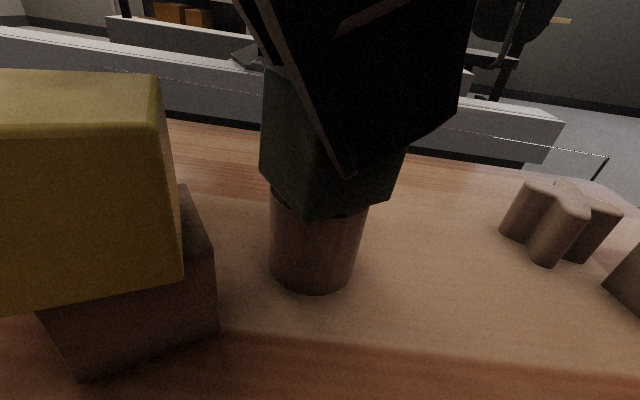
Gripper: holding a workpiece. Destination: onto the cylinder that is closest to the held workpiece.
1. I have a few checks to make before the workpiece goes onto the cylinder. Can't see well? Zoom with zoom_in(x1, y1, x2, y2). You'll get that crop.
zoom_in(240, 80, 450, 290)
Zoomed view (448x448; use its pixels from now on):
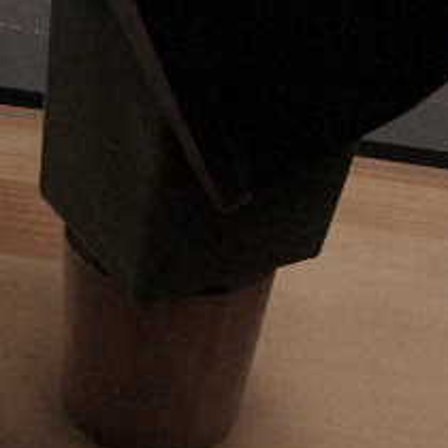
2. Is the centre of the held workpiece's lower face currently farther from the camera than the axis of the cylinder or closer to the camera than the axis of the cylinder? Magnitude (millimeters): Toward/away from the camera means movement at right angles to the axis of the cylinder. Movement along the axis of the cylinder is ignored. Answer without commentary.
0.1 mm farther
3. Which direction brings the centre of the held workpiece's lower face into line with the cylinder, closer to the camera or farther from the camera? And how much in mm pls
0.1 mm closer
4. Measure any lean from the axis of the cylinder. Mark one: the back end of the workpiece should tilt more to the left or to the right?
left
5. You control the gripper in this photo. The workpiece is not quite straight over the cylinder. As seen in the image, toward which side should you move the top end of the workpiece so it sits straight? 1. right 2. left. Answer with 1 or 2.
2
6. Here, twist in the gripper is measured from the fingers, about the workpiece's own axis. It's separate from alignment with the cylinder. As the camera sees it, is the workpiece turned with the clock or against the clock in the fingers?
against
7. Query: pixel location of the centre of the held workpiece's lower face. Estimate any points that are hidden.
[177, 223]
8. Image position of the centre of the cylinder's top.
[173, 231]
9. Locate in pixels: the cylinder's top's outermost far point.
[180, 183]
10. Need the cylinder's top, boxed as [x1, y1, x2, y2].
[64, 181, 280, 297]
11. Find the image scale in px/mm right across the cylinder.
7.6
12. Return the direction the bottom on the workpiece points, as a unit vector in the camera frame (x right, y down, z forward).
[-0.15, 0.82, 0.55]
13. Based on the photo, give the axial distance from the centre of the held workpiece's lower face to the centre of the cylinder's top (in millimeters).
1.2
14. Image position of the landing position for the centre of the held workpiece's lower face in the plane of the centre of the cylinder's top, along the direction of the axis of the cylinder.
[176, 231]
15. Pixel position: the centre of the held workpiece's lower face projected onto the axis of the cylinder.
[174, 223]
